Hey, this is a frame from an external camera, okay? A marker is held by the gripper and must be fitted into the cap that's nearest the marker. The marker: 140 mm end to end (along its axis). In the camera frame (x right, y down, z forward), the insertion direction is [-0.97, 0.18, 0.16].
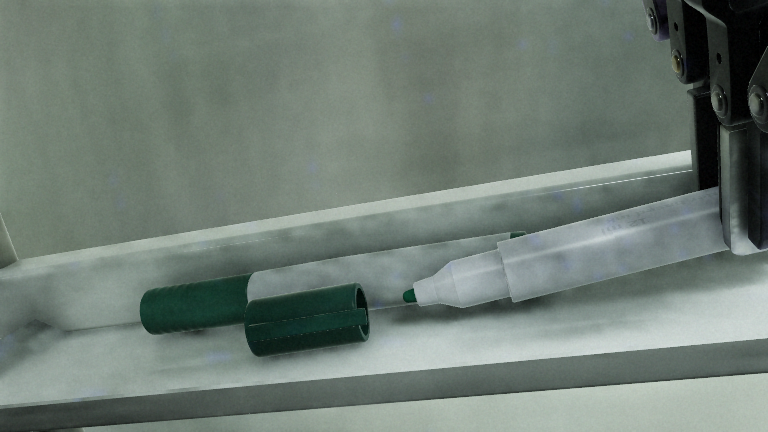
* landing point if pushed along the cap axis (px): (362, 304)
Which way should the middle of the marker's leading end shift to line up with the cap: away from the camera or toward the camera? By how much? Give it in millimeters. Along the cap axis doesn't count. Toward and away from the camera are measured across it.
toward, 1.3 mm
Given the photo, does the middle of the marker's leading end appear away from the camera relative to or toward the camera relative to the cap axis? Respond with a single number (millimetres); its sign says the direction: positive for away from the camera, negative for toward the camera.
1.3
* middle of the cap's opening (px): (362, 311)
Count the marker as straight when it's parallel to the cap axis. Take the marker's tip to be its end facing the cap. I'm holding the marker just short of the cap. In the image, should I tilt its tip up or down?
Up
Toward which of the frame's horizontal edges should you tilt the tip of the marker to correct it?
Toward the top edge
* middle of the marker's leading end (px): (403, 298)
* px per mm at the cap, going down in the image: 3.5
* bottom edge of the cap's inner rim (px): (366, 335)
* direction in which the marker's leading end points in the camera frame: [-0.95, 0.26, 0.15]
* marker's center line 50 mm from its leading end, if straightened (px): (578, 270)
